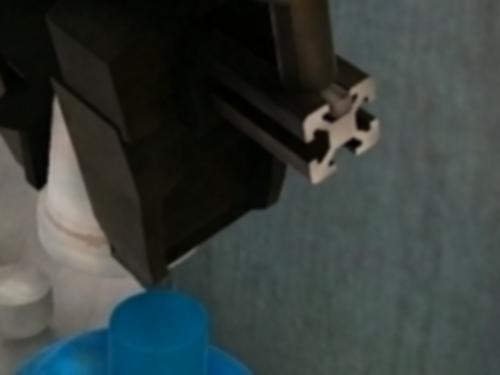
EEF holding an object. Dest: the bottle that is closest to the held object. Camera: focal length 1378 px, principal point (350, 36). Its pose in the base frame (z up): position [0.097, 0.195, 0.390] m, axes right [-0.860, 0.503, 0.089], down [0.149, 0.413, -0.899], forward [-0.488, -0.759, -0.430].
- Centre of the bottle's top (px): (158, 318)
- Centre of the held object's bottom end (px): (122, 228)
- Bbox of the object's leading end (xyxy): [38, 180, 205, 281]
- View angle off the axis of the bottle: 52.6 deg
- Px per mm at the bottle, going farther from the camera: 4.0
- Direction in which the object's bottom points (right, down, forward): [-0.07, 0.87, 0.49]
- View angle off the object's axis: 52.8 deg
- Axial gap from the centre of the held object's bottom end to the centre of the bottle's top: 16 mm
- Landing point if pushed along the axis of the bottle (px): (121, 314)

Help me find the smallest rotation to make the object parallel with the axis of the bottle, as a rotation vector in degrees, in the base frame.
[3, -3, 0]

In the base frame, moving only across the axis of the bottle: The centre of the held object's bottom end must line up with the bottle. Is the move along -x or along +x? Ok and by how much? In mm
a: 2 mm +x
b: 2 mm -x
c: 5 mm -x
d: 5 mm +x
c

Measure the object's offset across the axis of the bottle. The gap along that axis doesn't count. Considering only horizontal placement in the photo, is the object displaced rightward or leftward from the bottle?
It's displaced leftward.

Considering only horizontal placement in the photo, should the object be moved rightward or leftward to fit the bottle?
It should be moved rightward.

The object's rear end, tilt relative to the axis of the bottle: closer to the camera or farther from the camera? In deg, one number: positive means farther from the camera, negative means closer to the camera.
-3.5

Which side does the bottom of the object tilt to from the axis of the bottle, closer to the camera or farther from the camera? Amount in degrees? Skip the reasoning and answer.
Farther, 3.5 deg

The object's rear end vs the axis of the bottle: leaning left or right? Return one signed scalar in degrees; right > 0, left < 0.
-1.5

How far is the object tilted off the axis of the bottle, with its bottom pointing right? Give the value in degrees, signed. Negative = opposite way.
1.5

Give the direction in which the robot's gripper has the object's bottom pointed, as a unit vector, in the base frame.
[-0.05, -0.05, -1.00]

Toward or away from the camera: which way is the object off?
Away from the camera

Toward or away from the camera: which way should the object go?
Toward the camera
